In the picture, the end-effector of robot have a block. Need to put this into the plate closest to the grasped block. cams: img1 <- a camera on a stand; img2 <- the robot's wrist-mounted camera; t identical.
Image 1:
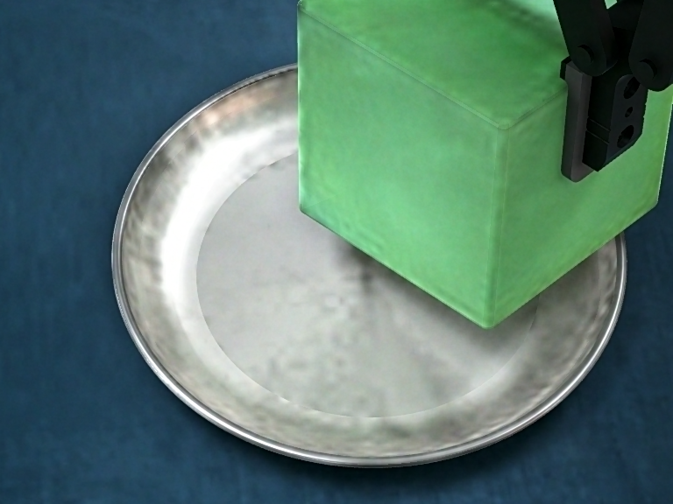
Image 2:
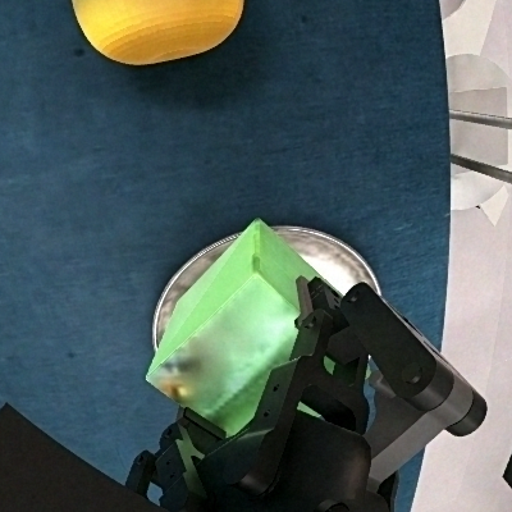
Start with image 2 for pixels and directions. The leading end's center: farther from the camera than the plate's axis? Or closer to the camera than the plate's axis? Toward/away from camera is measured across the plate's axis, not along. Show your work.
Image 2: leading end at (261, 301), plate at (273, 337)
Image 1: leading end at (478, 208), plate at (369, 245)
Let g be the gap along the axis, d the offset away from image 2's camera, and s the offset to the right in image 2
s ≈ 0.3 mm
In image 2 it looks -20.6 mm out along the axis: 0.57 g + 0.82 d = -20.6
In image 1 it looks 11.0 mm out along the axis: 0.6 g - 0.23 d - 0.76 s = 11.0
Solving: g = 7.2 mm, d = -30.1 mm
Final answer: Closer

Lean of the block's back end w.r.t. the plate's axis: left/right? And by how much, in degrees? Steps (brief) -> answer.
Leading end at (261, 301)
50 mm back along its center line: (263, 354)
If it were straight, that would be at (279, 353)
The difference has a component of 15.5 px left
At about 2.3 px/mm, that's 15.5 / 2.3 = 6.7 mm
Its back end leans asin(6.7 / 50) = 8° that way, so its leading end points right
Final answer: Left, 8°
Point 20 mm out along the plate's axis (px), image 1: (371, 199)
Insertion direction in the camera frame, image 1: [-0.01, 0.60, 0.80]
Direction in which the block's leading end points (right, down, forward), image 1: [-0.01, 0.71, 0.71]
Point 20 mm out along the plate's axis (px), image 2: (279, 356)
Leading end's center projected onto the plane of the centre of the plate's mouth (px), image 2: (259, 295)
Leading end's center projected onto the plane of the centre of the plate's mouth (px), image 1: (476, 224)
